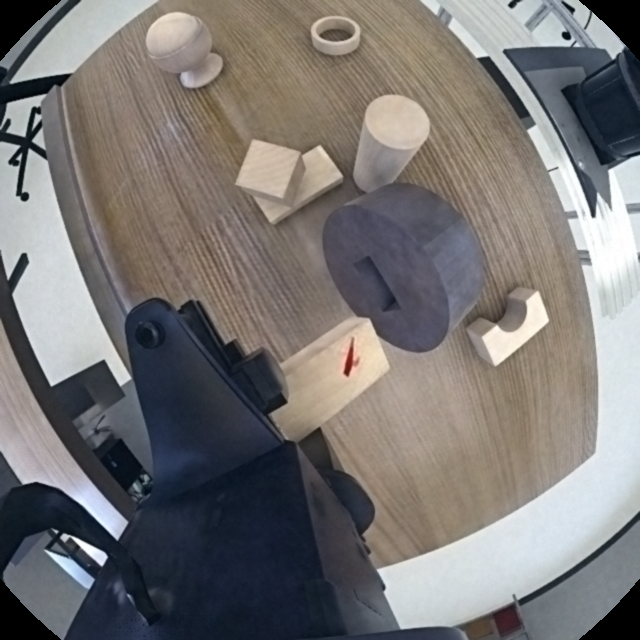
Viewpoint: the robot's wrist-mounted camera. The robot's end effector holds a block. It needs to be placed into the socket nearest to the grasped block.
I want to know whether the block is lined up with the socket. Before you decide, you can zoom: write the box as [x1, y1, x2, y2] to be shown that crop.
[210, 180, 500, 470]
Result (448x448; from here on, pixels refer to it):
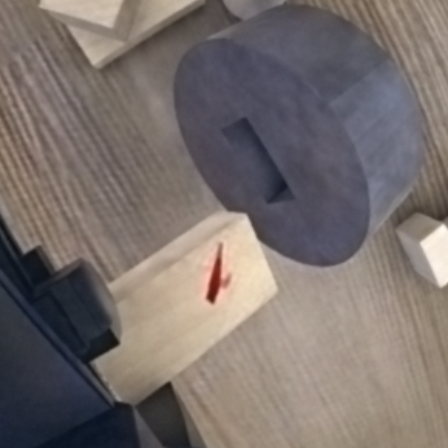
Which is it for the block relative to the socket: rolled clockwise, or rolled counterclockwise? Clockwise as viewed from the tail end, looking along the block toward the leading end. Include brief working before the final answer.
Across its leading end, its midline runs from (232, 210) to (265, 286)
Matched to the socket, that would run from (227, 210) to (269, 287)
So it's rolled about 10° clockwise
Answer: Clockwise
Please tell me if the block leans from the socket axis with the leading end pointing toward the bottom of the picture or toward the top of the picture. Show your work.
Leading end at (249, 250)
50 mm back along its center line: (122, 345)
If it were straight, that would be at (125, 351)
The difference has a component of 7.5 px toward the top of the picture
At about 3.48 px/mm, that's 7.5 / 3.48 = 2.2 mm
Its tail end leans asin(2.2 / 50) = 3° that way, so its leading end points toward the bottom of the picture
Answer: Down
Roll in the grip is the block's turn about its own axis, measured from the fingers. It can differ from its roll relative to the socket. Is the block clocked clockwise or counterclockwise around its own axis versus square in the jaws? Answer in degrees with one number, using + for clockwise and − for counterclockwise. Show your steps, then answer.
Across its leading end, its midline runs from (232, 210) to (265, 286)
Square in the fingers, that would run from (227, 210) to (270, 287)
So it's rolled about 11° clockwise
Answer: 11
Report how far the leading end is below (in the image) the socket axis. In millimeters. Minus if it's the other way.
20.9
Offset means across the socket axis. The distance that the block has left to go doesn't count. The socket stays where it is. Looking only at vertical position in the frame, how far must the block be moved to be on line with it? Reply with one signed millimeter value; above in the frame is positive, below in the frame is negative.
+20.9 mm
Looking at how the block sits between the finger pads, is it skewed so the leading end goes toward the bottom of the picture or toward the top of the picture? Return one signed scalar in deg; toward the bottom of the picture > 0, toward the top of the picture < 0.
-1
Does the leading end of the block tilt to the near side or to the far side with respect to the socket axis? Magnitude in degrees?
4° to the far side
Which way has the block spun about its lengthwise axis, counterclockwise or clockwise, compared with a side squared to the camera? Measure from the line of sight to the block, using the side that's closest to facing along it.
Clockwise
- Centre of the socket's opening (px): (257, 162)
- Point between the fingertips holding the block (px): (107, 359)
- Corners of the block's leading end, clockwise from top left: (218, 209), (247, 211), (280, 291), (250, 282)
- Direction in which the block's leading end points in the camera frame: [0.77, -0.51, 0.38]
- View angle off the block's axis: 62°
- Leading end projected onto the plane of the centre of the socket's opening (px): (297, 209)
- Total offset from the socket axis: 20.9 mm
